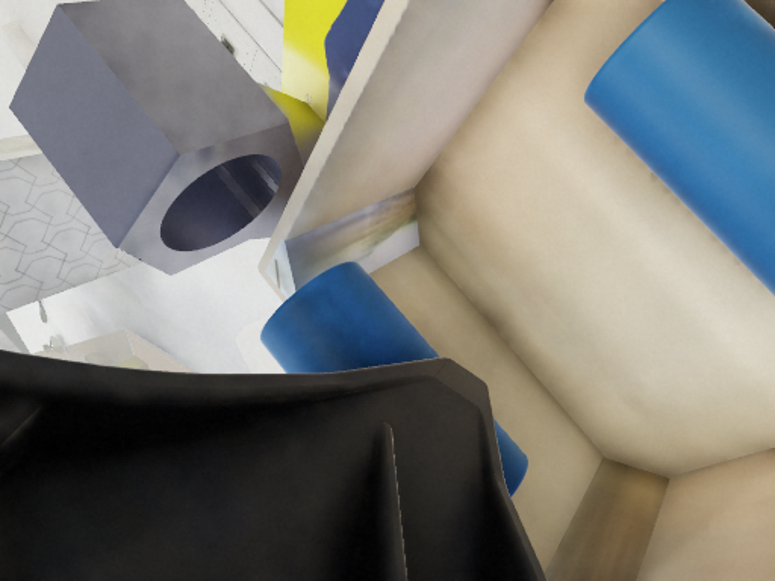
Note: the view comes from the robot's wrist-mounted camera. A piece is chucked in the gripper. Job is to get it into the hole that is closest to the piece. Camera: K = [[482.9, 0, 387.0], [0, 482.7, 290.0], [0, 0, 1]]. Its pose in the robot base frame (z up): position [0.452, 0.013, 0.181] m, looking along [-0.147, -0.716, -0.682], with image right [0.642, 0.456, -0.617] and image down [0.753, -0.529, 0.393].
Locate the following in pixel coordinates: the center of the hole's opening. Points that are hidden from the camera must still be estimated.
(225, 205)
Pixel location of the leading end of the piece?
(309, 300)
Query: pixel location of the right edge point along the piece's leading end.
(357, 261)
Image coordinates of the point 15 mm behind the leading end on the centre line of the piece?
(349, 348)
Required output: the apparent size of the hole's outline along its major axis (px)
140
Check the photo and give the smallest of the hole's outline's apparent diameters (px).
67
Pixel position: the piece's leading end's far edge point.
(317, 310)
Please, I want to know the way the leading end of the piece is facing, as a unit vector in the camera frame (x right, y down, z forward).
[-0.65, -0.75, 0.16]
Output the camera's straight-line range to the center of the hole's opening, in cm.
12.7 cm
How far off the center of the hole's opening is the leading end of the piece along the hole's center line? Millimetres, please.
31.7 mm
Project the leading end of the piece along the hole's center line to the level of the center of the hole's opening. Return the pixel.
(231, 204)
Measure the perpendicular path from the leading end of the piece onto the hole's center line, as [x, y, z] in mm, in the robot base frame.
[0.0, 0.4, 1.9]
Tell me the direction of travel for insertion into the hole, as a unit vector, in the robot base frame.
[-1.00, 0.00, 0.00]
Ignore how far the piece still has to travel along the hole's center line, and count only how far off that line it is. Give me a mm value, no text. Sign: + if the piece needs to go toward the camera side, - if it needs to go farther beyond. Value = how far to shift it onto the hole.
1.5
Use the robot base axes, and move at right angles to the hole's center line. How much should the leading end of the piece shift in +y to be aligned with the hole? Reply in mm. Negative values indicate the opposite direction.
0.4
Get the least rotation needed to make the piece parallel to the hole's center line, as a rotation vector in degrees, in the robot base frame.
[0, 0, -1]
